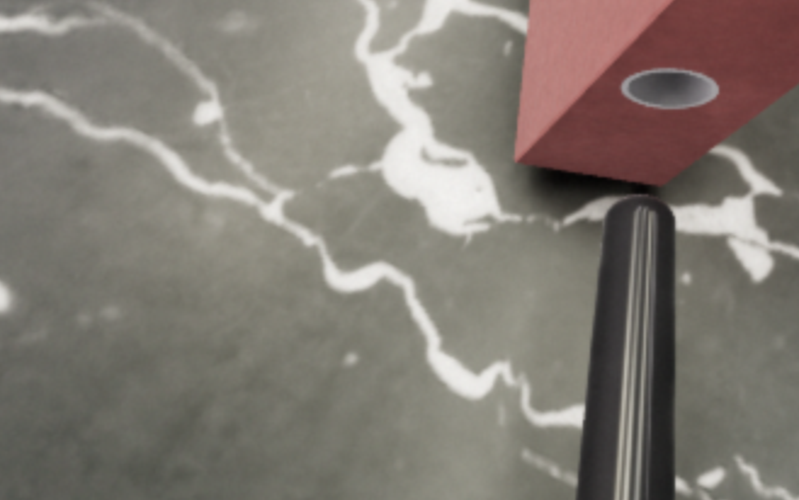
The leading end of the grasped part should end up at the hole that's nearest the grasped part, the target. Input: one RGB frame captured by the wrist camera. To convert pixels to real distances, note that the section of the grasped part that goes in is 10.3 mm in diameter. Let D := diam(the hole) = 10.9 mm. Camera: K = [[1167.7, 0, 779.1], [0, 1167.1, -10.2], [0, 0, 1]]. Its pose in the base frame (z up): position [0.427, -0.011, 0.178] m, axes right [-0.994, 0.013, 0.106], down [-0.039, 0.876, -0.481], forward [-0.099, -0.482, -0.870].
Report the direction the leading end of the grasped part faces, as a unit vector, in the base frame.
[0.00, -0.99, -0.13]

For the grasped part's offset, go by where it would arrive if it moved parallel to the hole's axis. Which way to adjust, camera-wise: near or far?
Near.

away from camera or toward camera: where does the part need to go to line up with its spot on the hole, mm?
toward camera, 2.2 mm

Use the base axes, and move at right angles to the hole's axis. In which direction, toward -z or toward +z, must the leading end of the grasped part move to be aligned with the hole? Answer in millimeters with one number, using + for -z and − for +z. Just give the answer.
-2.2

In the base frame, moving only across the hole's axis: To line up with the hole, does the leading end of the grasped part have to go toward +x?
no

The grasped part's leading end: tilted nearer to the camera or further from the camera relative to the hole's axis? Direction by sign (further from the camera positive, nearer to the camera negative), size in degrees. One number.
7
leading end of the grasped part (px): [640, 199]
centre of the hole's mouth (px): [670, 89]
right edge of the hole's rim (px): [712, 90]
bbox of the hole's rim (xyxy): [627, 71, 712, 106]
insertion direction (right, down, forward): [-0.01, -0.88, 0.48]
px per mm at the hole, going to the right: 7.7
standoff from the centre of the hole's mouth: 14.1 mm
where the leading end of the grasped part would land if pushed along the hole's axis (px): [645, 95]
